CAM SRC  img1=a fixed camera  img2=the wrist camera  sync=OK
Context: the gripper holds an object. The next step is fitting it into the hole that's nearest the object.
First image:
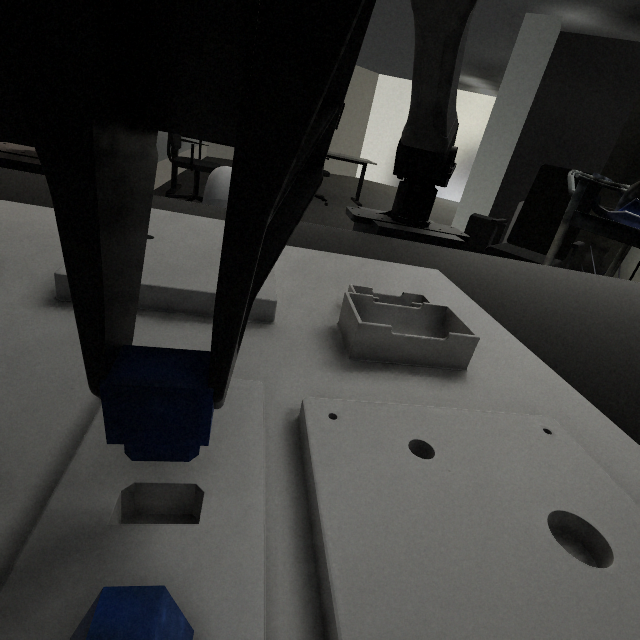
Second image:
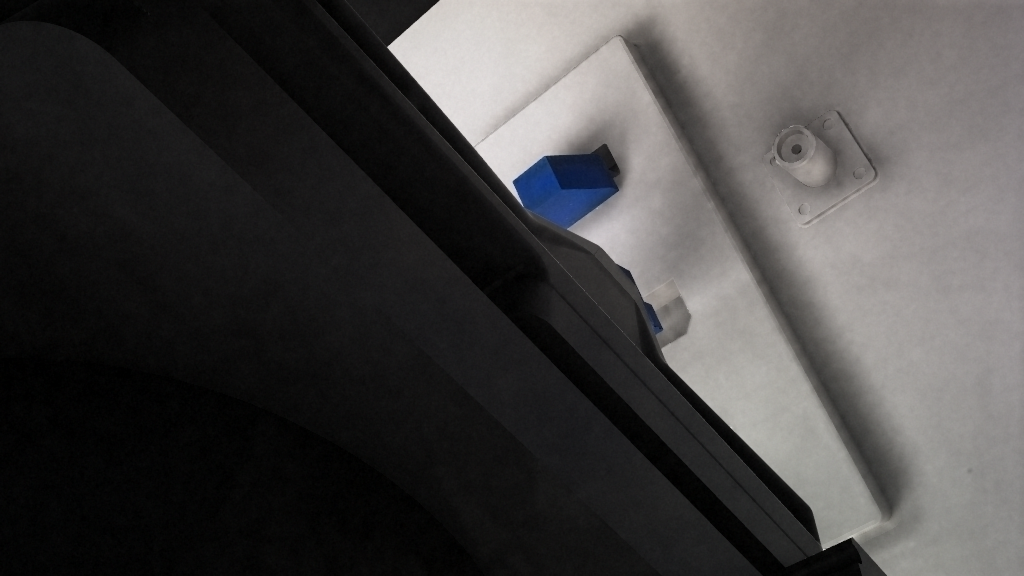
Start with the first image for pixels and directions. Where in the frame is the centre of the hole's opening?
x=160, y=502
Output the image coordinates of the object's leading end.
x=164, y=447
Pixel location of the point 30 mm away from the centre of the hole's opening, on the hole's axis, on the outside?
x=163, y=407
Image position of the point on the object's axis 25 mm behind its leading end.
x=163, y=368
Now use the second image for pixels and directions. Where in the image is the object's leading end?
x=621, y=334
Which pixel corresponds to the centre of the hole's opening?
x=644, y=326
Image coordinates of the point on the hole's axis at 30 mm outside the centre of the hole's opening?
x=572, y=308
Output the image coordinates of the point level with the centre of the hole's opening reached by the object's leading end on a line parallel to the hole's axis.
x=653, y=342
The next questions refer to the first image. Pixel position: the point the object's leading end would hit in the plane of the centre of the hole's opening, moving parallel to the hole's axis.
x=162, y=489
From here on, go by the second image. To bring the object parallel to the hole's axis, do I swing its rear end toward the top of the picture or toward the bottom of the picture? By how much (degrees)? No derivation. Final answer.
Down, 5 deg
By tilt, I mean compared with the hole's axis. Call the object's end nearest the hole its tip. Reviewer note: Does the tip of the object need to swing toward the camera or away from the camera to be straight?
The tip needs to swing 4° away from the camera.
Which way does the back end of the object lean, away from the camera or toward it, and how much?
Away from the camera, 4 degrees.
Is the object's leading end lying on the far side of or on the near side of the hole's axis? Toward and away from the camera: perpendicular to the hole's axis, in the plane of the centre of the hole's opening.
Near side
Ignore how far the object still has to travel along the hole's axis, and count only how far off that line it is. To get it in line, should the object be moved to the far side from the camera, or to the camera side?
To the far side from the camera, 2.8 mm.
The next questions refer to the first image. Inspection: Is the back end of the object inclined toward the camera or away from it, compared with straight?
The back end is inclined 6° toward the camera.
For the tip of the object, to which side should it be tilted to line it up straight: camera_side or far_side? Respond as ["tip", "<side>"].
["tip", "camera_side"]
